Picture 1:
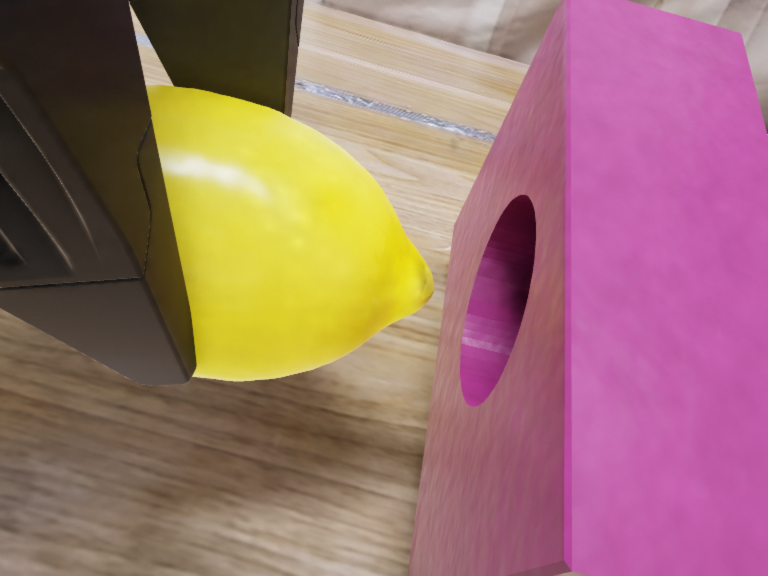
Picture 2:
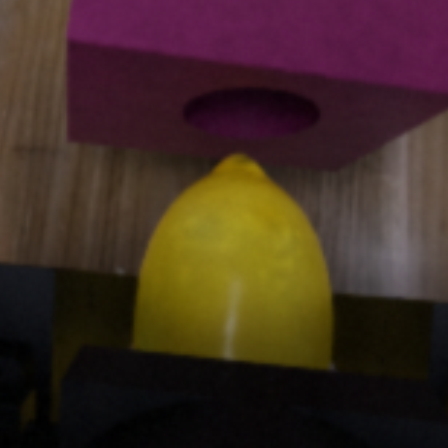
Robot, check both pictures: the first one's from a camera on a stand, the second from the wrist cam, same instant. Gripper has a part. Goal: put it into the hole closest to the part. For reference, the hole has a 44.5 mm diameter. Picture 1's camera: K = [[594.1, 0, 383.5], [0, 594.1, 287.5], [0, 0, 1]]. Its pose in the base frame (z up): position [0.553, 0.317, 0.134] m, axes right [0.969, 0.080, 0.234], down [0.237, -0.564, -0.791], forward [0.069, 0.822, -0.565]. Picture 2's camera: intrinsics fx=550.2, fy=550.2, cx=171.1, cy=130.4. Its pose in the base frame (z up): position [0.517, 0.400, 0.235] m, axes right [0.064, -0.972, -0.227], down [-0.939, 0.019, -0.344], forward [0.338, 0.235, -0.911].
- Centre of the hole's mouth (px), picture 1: (493, 300)
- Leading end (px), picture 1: (433, 291)
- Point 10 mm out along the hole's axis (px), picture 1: (446, 288)
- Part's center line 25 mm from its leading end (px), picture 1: (319, 263)
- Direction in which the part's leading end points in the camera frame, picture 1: [0.97, 0.23, 0.03]
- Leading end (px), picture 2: (239, 153)
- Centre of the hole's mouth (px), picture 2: (249, 116)
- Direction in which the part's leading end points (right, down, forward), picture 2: [0.08, -0.95, 0.31]
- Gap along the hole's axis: 0.0116 m
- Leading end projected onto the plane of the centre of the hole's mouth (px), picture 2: (240, 120)
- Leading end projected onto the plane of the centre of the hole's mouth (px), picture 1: (486, 303)
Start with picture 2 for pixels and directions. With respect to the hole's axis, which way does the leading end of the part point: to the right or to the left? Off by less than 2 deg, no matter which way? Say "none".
none
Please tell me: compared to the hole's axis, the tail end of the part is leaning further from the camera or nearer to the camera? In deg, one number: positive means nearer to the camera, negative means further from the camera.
-2
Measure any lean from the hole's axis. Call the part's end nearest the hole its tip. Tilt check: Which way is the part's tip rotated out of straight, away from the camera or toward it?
The tip is rotated 2° toward the camera.
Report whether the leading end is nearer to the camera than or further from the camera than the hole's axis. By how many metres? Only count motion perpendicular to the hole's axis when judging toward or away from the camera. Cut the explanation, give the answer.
Further, 0.0040 m
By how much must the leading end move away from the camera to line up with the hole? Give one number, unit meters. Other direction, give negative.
-0.0040
